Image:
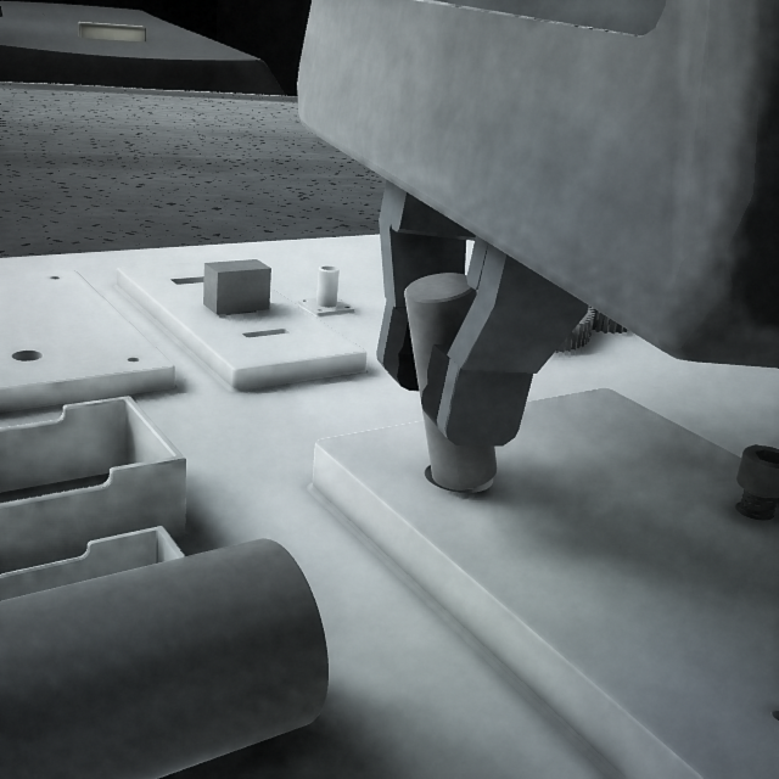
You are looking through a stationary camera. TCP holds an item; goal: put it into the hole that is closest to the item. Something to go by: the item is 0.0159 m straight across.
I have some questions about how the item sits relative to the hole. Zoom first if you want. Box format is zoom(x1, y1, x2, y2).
zoom(270, 220, 610, 560)
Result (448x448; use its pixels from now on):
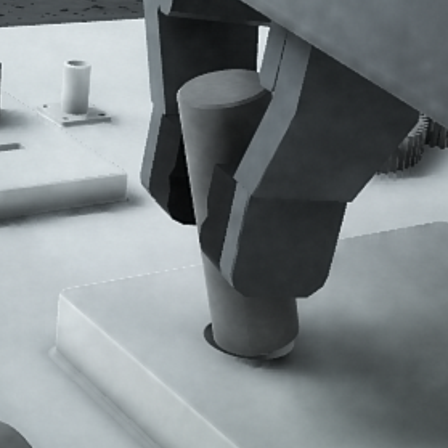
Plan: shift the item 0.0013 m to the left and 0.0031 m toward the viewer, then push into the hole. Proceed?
Not yet. That move goes the wrong way. Tilt the item's upper end 13 deg to the right and 7 deg away from the viewer, pivoting on its bottom. Move the item 0.0013 m to the left and 0.0031 m away from the viewer. Then push it straight in.
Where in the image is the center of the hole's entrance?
(248, 337)
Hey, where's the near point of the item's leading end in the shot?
(254, 357)
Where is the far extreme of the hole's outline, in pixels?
(251, 317)
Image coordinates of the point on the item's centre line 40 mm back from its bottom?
(230, 136)
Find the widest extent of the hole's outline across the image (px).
89 px
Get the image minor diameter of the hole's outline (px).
40 px
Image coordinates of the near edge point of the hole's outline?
(245, 357)
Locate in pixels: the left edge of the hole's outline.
(204, 330)
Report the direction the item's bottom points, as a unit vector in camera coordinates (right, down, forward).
[0.15, 0.88, 0.46]
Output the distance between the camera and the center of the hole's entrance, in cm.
25.0 cm
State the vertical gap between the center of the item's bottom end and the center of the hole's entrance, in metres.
0.0026 m
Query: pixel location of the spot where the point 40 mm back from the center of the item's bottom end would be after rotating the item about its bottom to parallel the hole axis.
(284, 128)
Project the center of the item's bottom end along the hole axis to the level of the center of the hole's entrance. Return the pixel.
(254, 345)
